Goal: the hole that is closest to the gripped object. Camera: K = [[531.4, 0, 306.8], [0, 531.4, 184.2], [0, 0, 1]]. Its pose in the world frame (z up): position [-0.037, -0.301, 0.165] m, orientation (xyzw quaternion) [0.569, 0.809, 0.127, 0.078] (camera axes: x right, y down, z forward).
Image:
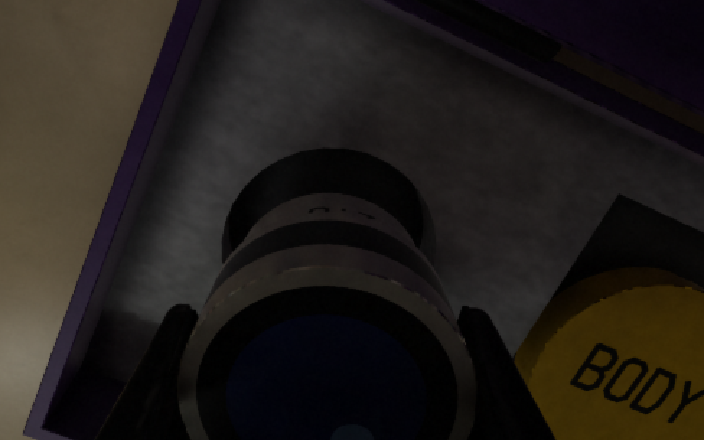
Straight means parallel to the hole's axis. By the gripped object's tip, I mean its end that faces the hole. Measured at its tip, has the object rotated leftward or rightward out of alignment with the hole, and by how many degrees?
Rightward, 4°

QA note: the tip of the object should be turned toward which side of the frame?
Left

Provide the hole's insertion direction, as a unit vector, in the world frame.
[0.00, 0.00, -1.00]

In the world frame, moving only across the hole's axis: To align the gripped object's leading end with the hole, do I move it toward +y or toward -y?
-y

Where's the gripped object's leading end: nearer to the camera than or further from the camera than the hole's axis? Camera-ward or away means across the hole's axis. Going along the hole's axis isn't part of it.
further

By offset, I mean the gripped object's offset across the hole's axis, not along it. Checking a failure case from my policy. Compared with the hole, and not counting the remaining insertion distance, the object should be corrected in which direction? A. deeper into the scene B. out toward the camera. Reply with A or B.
B

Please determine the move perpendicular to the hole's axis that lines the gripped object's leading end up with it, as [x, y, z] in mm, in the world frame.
[-5.6, -1.5, 0.0]

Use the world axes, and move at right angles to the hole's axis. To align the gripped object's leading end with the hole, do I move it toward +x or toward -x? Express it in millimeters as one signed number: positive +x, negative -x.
-5.6

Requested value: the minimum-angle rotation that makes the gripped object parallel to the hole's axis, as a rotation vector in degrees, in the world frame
[-3, -2, 0]

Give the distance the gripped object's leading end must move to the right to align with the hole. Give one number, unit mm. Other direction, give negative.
1.2

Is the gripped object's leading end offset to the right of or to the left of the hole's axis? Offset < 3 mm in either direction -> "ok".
ok

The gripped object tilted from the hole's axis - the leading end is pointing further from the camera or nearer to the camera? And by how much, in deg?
0°
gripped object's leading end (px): [328, 280]
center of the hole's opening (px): [329, 252]
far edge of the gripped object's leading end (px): [338, 360]
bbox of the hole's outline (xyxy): [222, 148, 435, 345]
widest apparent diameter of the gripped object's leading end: 186 px
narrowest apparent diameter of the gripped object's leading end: 167 px
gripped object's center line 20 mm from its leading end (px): [327, 322]
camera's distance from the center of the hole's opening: 14.4 cm
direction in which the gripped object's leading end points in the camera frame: [0.05, -0.30, 0.95]
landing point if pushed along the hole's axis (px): [327, 271]
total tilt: 4°
